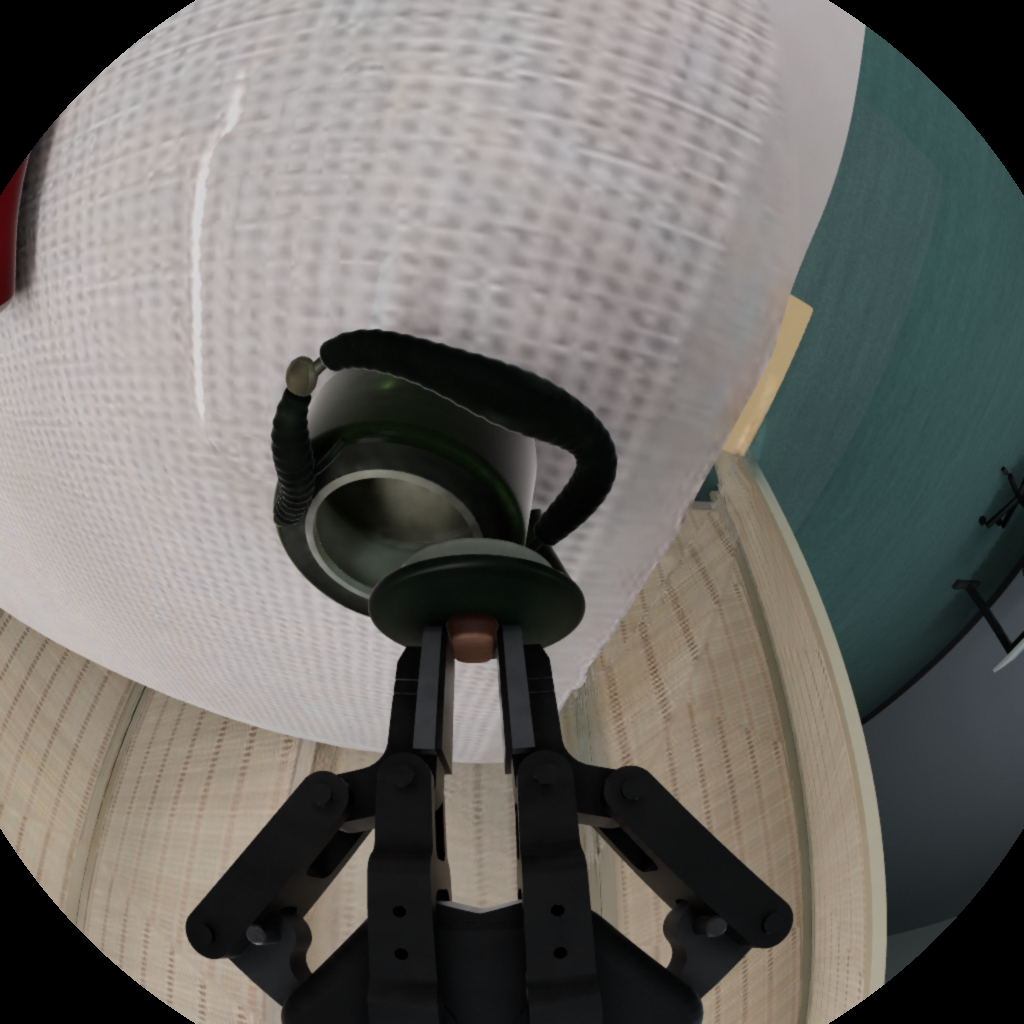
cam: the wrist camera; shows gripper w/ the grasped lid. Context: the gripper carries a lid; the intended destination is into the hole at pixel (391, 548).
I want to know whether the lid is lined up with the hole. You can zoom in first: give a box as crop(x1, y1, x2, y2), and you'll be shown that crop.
crop(210, 170, 840, 800)
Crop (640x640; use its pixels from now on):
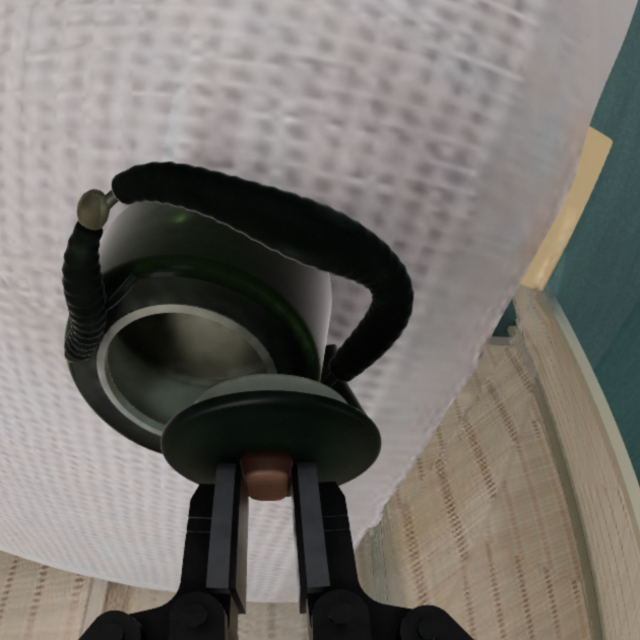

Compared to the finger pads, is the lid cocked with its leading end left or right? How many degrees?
0°

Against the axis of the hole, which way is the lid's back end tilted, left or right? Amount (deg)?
Right, 4°

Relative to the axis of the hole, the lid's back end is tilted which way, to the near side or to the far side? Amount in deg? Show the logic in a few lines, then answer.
If it were straight, the lid would be seen about 48° from end-on
It's seen about 59° from end-on
Its back end leans 59 - 48 = 11° to the far side, so its leading end points to the near side
So: Far side, 11°
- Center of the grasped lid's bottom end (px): (270,419)
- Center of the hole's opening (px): (184,384)
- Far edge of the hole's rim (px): (182,437)
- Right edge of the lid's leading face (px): (346,425)
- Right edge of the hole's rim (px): (269,397)
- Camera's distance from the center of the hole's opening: 13.4 cm
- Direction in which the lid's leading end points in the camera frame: [-0.05, -0.76, 0.65]
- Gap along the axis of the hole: 11.5 mm
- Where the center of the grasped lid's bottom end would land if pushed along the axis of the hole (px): (271,392)
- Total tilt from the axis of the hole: 11°
